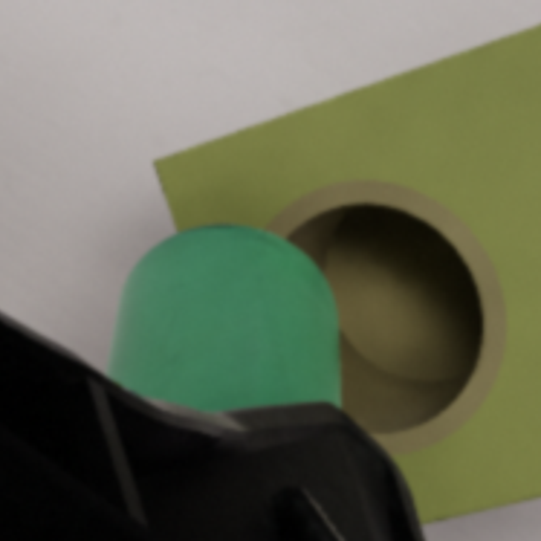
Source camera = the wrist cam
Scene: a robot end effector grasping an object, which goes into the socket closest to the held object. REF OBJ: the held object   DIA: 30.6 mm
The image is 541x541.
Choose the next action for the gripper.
Tilt the object's back end 17 degrees to the left and 19 degrees toward the top of the picture, pivoting on its leading end. Move the object 16.1 mm to the right and 2.0 mm toward the bottom of the picture. Then guide it straight in.
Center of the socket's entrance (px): [368, 320]
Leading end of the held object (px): [228, 317]
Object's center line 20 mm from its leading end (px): [221, 399]
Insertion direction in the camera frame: [0.35, -0.25, 0.90]
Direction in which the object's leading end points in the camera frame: [0.04, -0.57, 0.82]
